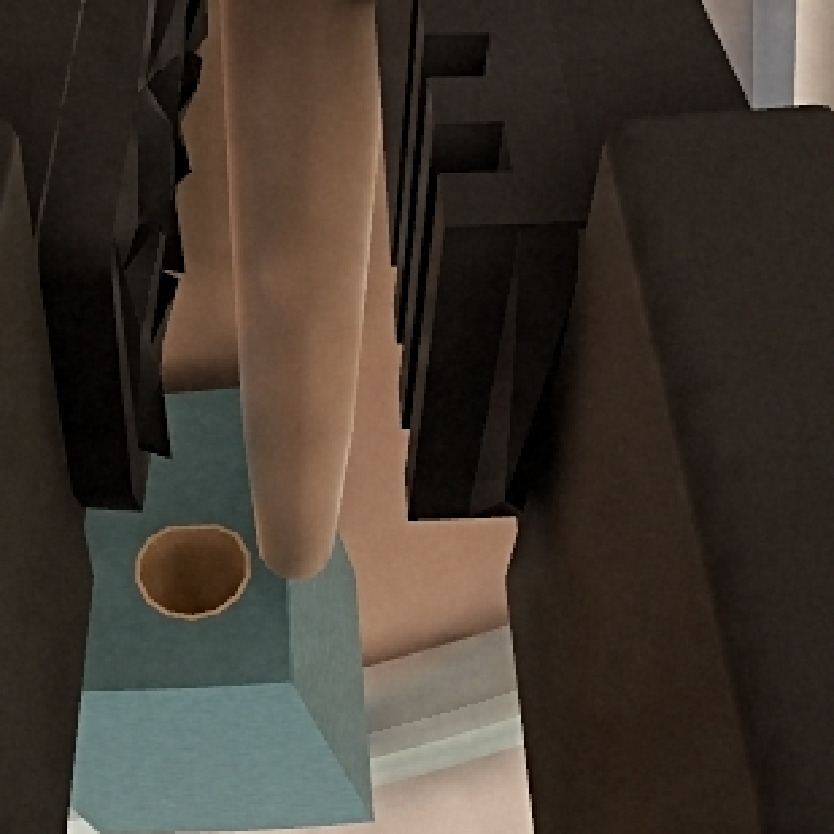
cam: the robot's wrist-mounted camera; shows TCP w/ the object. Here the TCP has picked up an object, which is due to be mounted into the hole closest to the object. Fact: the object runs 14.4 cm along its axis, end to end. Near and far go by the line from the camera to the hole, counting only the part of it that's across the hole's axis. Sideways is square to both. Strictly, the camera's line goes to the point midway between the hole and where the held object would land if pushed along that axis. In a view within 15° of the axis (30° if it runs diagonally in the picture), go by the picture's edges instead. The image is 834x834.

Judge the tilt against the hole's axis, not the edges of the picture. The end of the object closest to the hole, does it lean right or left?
It leans left.
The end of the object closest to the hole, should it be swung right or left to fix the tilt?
It should be swung right.
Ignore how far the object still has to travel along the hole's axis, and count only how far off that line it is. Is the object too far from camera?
No
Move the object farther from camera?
Yes
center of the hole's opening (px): [191, 569]
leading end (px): [295, 556]
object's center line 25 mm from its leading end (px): [297, 393]
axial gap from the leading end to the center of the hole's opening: 3.0 mm
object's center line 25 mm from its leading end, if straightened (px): [225, 397]
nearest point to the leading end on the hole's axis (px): [182, 553]
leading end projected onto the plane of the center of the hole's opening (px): [302, 571]
